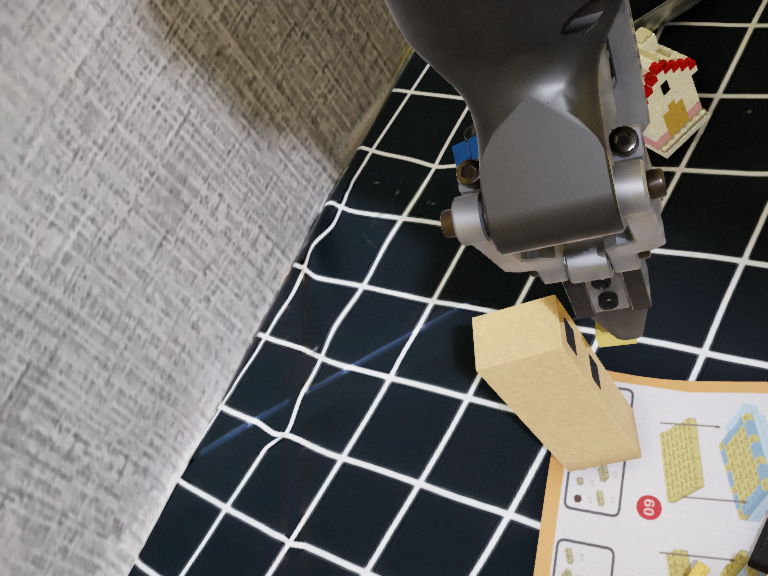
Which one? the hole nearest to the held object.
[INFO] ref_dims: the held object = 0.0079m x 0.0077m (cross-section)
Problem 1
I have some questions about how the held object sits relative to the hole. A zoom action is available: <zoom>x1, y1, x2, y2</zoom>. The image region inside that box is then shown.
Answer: <zoom>530, 290, 630, 390</zoom>
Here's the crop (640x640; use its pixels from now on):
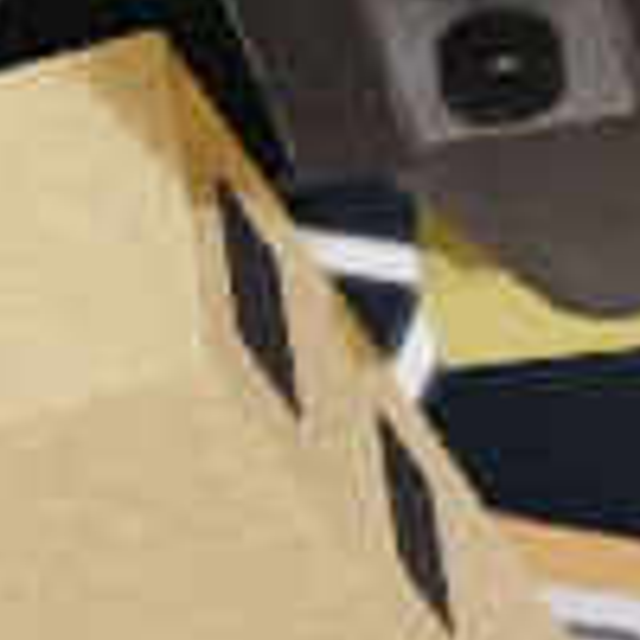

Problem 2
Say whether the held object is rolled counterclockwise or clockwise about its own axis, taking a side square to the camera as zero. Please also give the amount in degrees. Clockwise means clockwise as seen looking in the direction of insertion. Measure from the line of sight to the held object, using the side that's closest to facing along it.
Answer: clockwise, 32 degrees

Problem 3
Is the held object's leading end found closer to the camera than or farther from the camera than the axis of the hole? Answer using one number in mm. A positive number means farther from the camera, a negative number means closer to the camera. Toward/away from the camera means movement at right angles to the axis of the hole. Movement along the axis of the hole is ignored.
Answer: -0.4

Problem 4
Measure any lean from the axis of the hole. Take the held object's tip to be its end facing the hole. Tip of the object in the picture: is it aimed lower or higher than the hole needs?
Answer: higher

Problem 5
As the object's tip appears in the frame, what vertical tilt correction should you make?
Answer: Tip tilted down
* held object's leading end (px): (425, 260)
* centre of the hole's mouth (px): (258, 296)
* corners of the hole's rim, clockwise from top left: (216, 175), (276, 262), (299, 417), (239, 332)
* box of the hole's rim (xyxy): [216, 175, 299, 417]
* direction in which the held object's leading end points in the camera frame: [-0.93, 0.13, 0.35]
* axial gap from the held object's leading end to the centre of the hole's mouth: 8.5 mm
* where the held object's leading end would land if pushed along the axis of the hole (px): (258, 304)
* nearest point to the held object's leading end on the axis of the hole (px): (424, 252)
